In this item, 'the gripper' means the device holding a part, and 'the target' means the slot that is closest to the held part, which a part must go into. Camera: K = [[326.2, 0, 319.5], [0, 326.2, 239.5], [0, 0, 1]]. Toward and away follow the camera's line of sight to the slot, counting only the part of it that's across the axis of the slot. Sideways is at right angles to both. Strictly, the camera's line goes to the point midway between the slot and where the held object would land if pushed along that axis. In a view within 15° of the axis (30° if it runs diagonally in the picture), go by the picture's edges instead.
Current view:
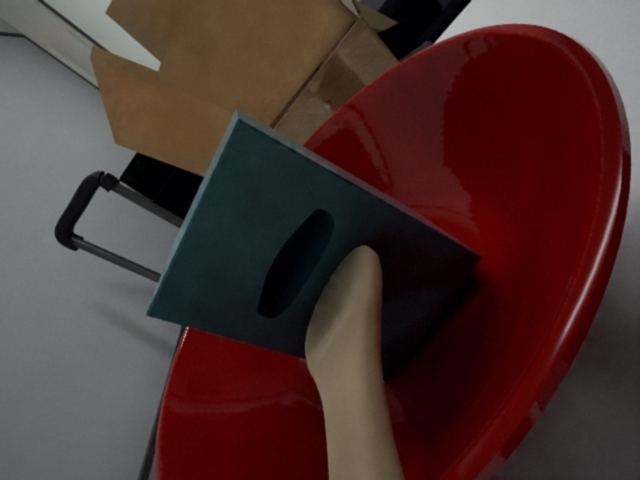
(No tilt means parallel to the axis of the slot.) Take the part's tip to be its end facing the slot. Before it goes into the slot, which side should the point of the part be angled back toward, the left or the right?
It should be angled back toward the left.
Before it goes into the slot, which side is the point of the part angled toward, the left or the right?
It's angled toward the right.
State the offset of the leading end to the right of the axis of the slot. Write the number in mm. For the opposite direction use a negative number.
9.3
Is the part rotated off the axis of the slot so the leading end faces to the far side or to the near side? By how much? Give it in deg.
far side, 10 deg
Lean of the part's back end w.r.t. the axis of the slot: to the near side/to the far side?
near side
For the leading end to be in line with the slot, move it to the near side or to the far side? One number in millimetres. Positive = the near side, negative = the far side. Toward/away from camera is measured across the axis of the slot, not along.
8.6
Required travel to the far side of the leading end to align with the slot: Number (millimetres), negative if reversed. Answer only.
-8.6
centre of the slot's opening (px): (293, 266)
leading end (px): (336, 277)
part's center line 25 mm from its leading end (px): (343, 329)
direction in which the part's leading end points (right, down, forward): [-0.01, -0.32, 0.95]
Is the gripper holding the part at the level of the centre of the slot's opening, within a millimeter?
yes
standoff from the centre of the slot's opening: 0.4 mm
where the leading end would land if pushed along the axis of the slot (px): (336, 276)
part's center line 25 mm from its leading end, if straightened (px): (369, 338)
